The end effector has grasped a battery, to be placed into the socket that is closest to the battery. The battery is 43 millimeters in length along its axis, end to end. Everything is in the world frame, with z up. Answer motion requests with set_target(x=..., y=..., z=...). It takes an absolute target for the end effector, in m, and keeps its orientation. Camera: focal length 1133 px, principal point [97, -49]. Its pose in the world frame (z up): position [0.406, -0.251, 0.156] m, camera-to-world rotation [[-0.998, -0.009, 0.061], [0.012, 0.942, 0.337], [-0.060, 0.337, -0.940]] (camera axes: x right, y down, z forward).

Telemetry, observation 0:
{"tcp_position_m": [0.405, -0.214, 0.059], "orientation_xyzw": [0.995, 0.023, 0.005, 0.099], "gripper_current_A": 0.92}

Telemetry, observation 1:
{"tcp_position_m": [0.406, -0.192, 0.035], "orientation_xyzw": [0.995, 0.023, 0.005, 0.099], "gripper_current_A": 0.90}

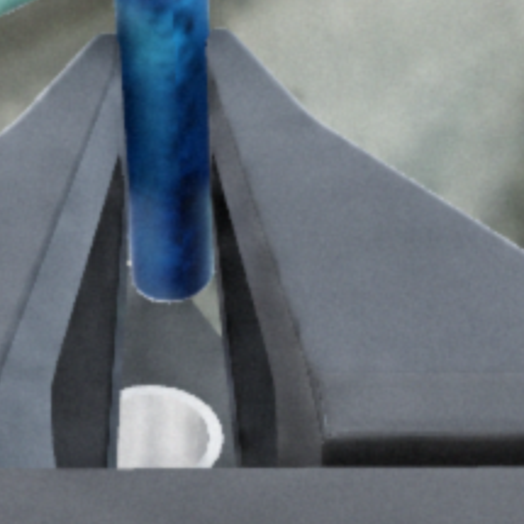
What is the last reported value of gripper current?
0.90 A

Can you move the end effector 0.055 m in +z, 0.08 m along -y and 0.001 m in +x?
set_target(x=0.407, y=-0.272, z=0.090)

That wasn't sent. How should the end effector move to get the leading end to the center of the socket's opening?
set_target(x=0.409, y=-0.169, z=0.038)

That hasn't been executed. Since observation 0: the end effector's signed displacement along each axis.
[0.001, 0.022, -0.024]
